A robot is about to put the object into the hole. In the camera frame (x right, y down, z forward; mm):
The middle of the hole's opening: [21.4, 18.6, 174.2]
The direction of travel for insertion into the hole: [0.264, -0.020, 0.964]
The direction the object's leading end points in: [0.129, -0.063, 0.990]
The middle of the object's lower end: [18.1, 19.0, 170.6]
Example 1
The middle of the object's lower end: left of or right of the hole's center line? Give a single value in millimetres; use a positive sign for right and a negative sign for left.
-2.2
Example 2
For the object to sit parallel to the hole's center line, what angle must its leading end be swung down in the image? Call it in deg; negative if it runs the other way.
2
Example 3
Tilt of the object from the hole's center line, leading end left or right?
left
